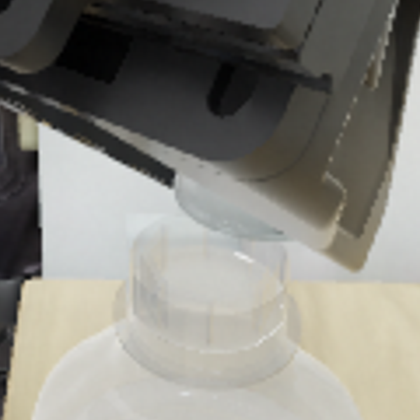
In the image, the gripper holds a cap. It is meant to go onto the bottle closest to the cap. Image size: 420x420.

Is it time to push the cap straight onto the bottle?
No. Swing the cap's back end 3° right and 3° towards the camera, pivoting on its lower end. Shift the cap 7 mm left and 10 mm towards the camera. Then guide it straight on.

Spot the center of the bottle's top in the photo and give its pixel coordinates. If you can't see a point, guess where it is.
[210, 256]

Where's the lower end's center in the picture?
[262, 191]

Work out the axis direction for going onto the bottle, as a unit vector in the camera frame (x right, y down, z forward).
[0.00, 0.91, 0.40]

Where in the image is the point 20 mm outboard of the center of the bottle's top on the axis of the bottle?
[216, 146]

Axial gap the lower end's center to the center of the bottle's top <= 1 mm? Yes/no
No

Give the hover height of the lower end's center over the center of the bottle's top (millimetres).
7

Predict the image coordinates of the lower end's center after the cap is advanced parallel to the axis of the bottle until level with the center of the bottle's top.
[259, 224]

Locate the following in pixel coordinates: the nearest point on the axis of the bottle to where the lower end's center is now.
[212, 221]
